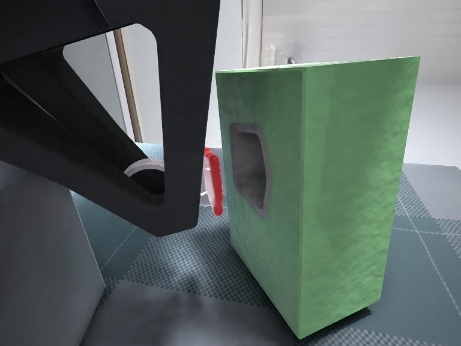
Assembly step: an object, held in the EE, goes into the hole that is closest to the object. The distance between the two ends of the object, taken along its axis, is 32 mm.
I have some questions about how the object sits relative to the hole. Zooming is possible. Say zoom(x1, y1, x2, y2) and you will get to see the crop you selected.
zoom(90, 90, 300, 300)
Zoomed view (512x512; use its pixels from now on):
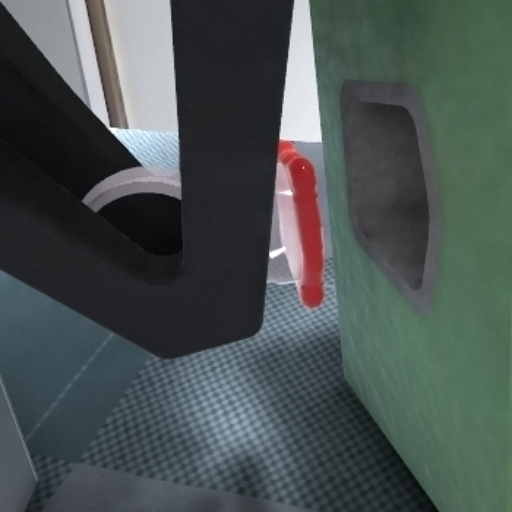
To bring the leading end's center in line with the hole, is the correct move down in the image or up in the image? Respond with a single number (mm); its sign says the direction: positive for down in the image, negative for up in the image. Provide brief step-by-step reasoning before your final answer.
Leading end at (310, 217), hole at (386, 188)
Gap along the axis ≈ 12.6 mm
Pushed straight in, it lands at (390, 198)
Its miss has a component of 11.4 px down in the image
Scale that way ≈ 6.76 px/mm
Offset = 11.4 / 6.76 = 1.7 mm
=> -1.7
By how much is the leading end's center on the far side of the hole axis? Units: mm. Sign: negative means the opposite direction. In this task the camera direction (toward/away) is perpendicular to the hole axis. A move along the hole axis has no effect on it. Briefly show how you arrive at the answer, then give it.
Leading end at (310, 217), hole at (386, 188)
Gap along the axis ≈ 12.6 mm
Pushed straight in, it lands at (390, 198)
Its miss has a component of 2.1 px closer to the camera
Scale that way ≈ 2.69 px/mm
Offset = 2.1 / 2.69 = 0.8 mm
=> -0.8
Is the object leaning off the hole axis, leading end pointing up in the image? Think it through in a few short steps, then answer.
Leading end at (310, 217)
20 mm back along its center line: (165, 240)
If it were straight, that would be at (168, 250)
The difference has a component of 10.2 px up in the image
At about 7.54 px/mm, that's 10.2 / 7.54 = 1.4 mm
Its tail end leans asin(1.4 / 20) = 4° that way, so its leading end points down in the image
=> no
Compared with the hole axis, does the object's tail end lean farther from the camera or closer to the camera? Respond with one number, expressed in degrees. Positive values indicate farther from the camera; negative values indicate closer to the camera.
7
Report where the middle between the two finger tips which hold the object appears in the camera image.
(206, 299)
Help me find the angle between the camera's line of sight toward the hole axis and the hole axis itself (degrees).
67°
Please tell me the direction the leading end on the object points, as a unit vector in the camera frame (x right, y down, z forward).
[0.96, -0.15, 0.22]
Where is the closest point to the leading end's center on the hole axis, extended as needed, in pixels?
(306, 206)
